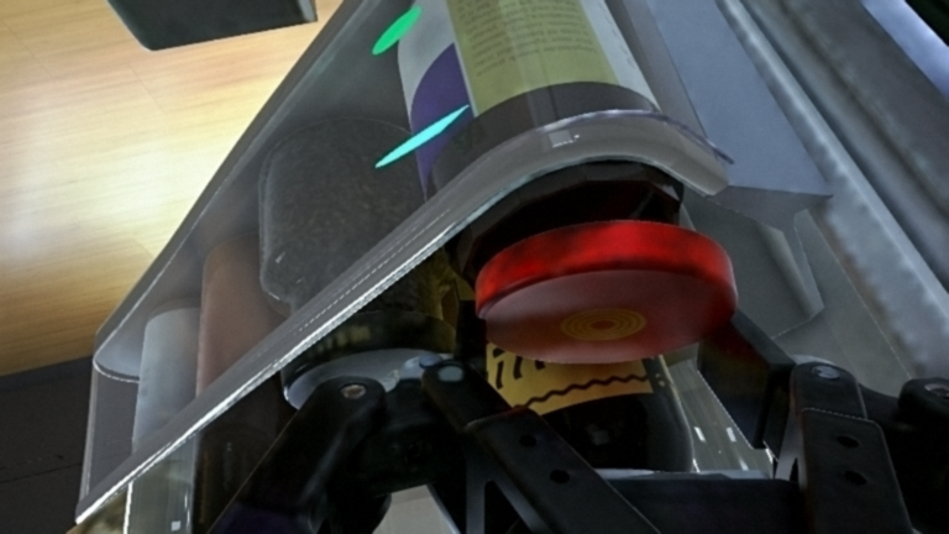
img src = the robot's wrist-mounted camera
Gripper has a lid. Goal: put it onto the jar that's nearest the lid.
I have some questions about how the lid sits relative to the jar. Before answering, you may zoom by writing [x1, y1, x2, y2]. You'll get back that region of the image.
[300, 0, 730, 430]
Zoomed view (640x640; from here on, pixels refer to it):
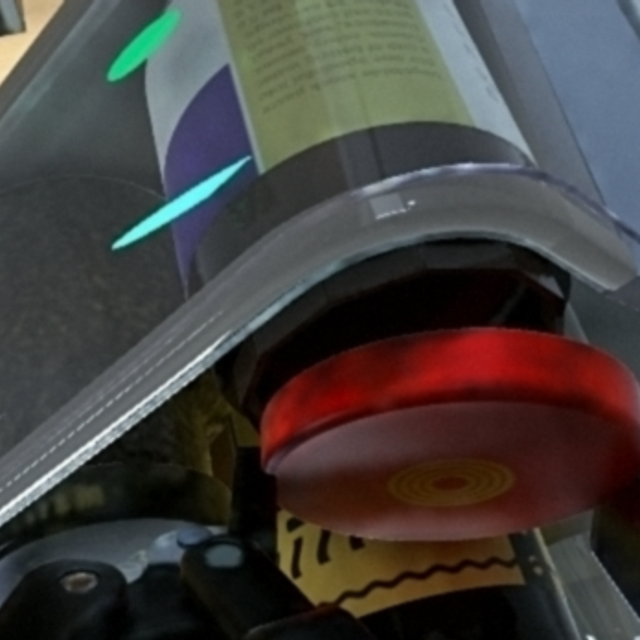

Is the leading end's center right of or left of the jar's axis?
Right

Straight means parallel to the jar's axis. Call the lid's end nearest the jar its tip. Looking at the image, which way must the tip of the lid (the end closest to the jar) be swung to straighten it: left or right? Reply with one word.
left

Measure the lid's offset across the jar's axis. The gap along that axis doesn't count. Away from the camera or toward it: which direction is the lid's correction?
Toward the camera.

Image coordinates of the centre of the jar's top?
[404, 377]

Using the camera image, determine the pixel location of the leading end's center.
[444, 425]

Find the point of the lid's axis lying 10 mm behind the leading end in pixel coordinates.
[449, 478]

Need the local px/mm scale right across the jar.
5.9

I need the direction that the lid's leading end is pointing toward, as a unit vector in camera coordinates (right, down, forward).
[0.01, -0.88, 0.47]

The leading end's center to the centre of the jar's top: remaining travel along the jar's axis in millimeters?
7.6 mm

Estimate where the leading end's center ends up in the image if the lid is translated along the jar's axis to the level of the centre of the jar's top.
[430, 388]
